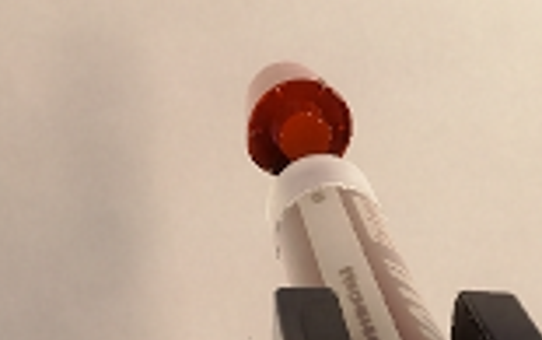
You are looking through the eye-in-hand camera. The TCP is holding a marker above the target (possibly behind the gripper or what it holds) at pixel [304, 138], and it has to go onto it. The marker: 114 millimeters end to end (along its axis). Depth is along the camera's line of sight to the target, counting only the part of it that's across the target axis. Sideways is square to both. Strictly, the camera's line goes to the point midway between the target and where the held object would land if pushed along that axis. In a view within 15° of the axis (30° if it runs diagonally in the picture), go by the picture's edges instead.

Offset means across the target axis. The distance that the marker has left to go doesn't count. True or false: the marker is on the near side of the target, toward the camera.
False

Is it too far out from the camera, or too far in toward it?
Too far out from the camera, 9.0 mm.

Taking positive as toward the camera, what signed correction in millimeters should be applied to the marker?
+9.0 mm
